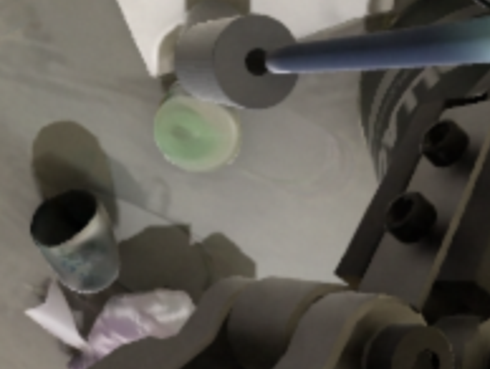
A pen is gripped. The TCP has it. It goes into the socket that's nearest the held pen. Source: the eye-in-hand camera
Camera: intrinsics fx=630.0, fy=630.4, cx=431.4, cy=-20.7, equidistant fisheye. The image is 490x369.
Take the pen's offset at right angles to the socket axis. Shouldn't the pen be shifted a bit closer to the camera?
No

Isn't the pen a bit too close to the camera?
Yes

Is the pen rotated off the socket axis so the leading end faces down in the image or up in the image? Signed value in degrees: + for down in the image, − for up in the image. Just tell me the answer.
2

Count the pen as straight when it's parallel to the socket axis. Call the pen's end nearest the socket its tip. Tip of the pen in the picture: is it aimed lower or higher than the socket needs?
lower

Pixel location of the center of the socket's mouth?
(258, 62)

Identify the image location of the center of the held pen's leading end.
(276, 59)

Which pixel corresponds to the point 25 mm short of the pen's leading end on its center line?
(312, 56)

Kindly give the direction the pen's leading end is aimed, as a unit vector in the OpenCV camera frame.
[-0.62, 0.14, 0.77]

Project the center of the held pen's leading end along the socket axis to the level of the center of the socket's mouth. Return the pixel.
(252, 59)

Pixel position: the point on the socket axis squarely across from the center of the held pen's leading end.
(282, 62)
